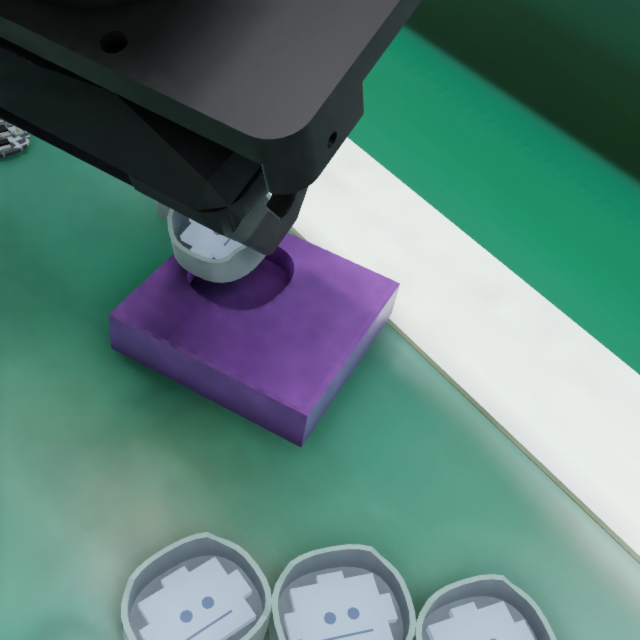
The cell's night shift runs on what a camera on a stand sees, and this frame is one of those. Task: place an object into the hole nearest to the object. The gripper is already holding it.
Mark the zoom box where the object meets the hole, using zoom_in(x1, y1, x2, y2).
zoom_in(120, 130, 400, 410)
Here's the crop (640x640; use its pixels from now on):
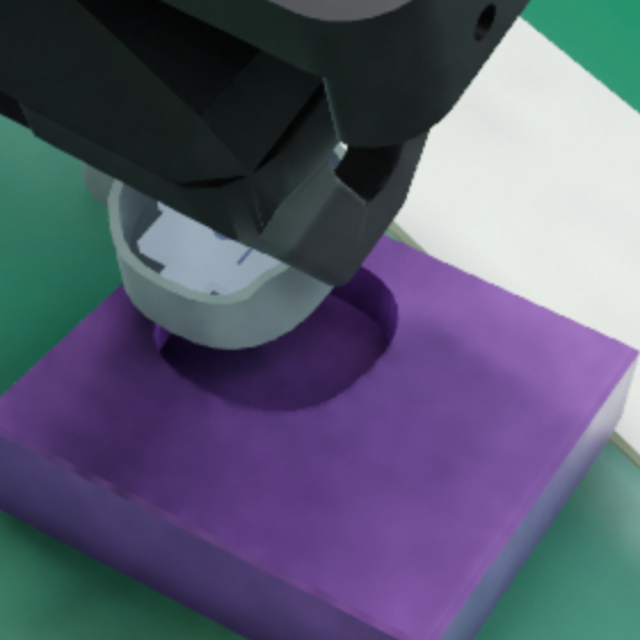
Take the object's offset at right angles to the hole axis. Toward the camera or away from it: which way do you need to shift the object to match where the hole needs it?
Toward
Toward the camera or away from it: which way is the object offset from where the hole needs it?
Away
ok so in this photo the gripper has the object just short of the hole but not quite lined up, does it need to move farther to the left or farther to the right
farther to the right
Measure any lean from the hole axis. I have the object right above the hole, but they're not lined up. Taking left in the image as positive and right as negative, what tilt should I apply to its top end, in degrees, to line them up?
-7°
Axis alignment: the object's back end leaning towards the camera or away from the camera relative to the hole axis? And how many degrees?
Towards, 12 degrees
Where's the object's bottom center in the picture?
(242, 250)
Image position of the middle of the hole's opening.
(278, 320)
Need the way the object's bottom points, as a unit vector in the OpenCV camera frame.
[-0.01, 0.53, 0.85]
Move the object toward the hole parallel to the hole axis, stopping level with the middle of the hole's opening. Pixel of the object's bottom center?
(239, 287)
